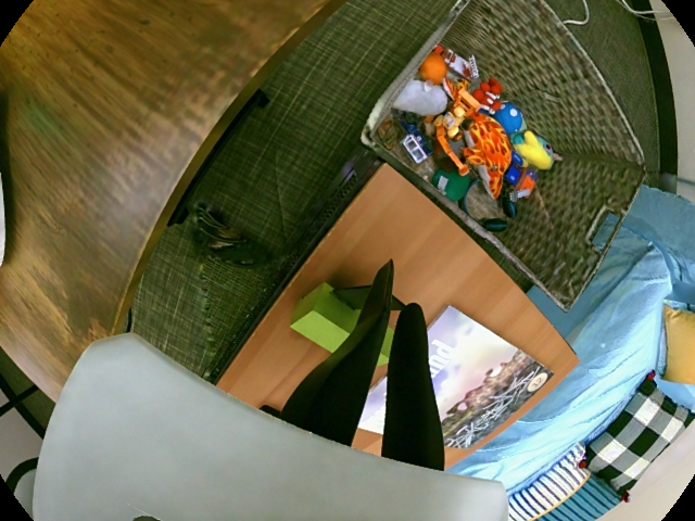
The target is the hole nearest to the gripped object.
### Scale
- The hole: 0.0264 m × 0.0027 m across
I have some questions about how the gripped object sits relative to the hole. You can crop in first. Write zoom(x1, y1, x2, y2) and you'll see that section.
zoom(300, 210, 410, 320)
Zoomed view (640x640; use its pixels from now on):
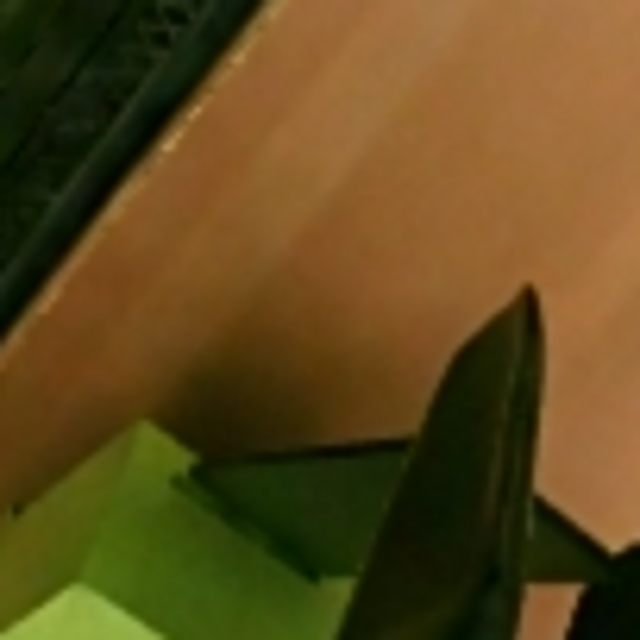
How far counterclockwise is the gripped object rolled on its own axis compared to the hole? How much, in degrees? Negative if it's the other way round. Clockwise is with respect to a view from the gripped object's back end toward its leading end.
-0.8
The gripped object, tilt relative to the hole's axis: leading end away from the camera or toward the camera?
Away
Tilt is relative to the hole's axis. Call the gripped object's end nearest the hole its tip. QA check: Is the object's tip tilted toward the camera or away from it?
The tip is tilted 24.2° away from the camera.
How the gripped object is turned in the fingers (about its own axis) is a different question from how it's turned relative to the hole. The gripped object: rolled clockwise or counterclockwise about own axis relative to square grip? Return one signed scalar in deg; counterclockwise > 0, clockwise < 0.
0.3
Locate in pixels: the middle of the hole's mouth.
(247, 530)
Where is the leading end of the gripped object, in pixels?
(257, 521)
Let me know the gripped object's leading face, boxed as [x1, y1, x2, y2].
[181, 462, 330, 577]
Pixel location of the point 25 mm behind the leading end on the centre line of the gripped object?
(345, 518)
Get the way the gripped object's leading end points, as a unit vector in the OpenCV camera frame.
[-0.44, 0.14, 0.89]
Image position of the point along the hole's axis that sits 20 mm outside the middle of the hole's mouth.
(341, 468)
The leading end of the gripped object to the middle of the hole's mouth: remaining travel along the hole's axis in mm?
2 mm
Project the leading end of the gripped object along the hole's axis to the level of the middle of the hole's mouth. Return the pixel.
(248, 527)
